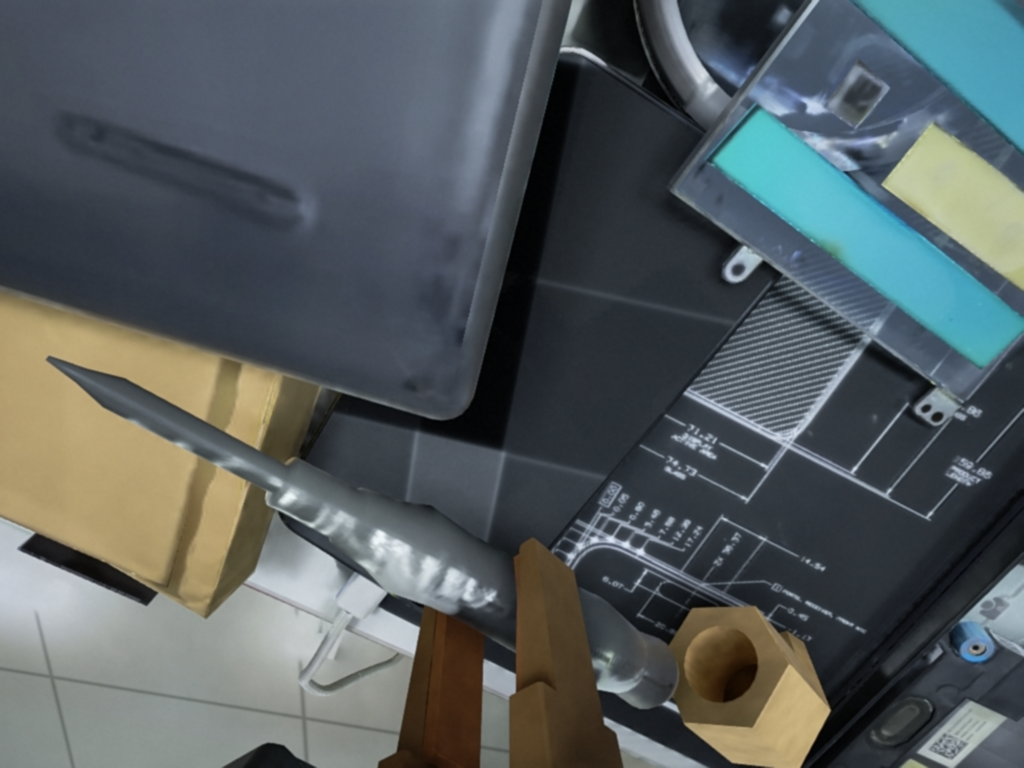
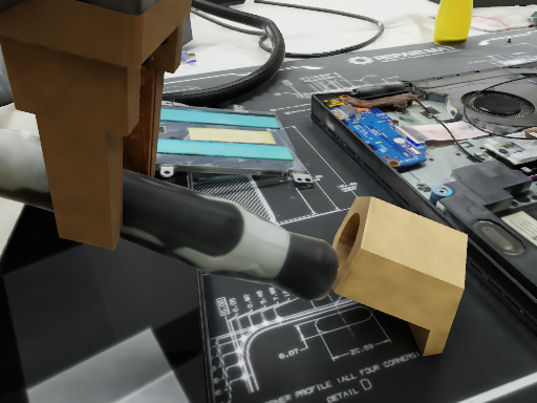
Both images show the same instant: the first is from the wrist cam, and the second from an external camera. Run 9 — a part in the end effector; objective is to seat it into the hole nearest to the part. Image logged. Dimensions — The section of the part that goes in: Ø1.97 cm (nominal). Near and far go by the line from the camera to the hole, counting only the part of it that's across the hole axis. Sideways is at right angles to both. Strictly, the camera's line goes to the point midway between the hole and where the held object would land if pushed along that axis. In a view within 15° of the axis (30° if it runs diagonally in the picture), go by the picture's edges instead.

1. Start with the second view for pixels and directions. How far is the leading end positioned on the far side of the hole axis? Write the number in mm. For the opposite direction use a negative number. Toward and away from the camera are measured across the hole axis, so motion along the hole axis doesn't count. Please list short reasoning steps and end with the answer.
The second view: leading end at (326, 274), hole at (345, 241)
The first view: leading end at (654, 675), hole at (719, 662)
Let g be the gap along the axis, d the offset away from the second view's camera, and s the offset downward in the second view
s ≈ 11.9 mm
In the second view it looks 1.7 mm out along the axis: 0.97 g + 0.25 d - 0.01 s = 1.7
In the first view it looks 15.2 mm across the axis (down is positive): -0.97 d + 0.25 s = 15.2
Solving: g = 5.1 mm, d = -12.6 mm
Answer: -12.6
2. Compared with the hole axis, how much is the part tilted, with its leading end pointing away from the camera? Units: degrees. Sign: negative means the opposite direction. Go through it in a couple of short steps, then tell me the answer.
Leading end at (326, 274)
50 mm back along its center line: (165, 217)
If it were straight, that would be at (169, 213)
The difference has a component of 4.1 px toward the camera
At about 0.62 px/mm, that's 4.1 / 0.62 = 6.6 mm
Its back end leans asin(6.6 / 50) = 8° that way, so its leading end points away from the camera
Answer: 8
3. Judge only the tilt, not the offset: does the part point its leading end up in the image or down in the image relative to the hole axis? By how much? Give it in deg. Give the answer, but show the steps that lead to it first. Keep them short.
Leading end at (326, 274)
50 mm back along its center line: (165, 217)
If it were straight, that would be at (169, 213)
The difference has a component of 4.2 px down in the image
At about 3.53 px/mm, that's 4.2 / 3.53 = 1.2 mm
Its back end leans asin(1.2 / 50) = 1° that way, so its leading end points up in the image
Answer: Up, 1 degree
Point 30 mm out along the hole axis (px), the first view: (670, 614)
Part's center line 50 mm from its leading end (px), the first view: (538, 616)
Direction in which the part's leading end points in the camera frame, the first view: [0.66, 0.52, 0.54]
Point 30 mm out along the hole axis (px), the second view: (261, 208)
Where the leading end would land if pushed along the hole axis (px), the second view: (342, 280)
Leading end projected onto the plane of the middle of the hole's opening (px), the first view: (662, 682)
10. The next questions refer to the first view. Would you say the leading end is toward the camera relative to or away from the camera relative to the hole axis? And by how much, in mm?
Away, 9.4 mm
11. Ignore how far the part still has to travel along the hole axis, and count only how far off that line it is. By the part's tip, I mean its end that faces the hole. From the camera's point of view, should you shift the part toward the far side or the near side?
The near side
